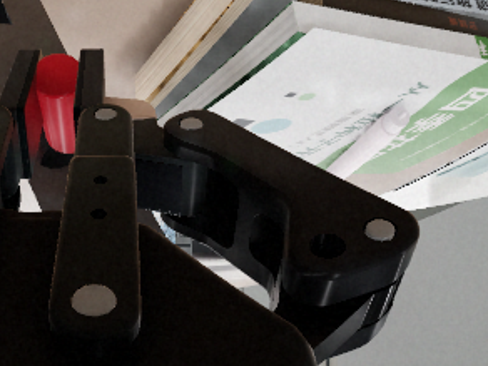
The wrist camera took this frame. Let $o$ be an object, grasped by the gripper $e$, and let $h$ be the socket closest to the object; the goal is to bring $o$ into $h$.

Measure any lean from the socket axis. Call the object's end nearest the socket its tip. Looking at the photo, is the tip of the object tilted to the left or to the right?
To the left.
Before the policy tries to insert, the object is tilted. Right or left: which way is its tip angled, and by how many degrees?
Left, 3 degrees
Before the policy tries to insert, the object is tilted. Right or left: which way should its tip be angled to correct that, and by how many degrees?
Right, 3 degrees
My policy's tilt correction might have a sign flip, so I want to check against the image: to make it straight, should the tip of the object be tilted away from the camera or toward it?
The tip should be tilted away from the camera.
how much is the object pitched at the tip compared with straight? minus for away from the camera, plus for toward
+6°
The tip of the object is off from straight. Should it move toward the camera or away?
away
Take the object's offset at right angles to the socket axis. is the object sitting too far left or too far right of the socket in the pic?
too far right
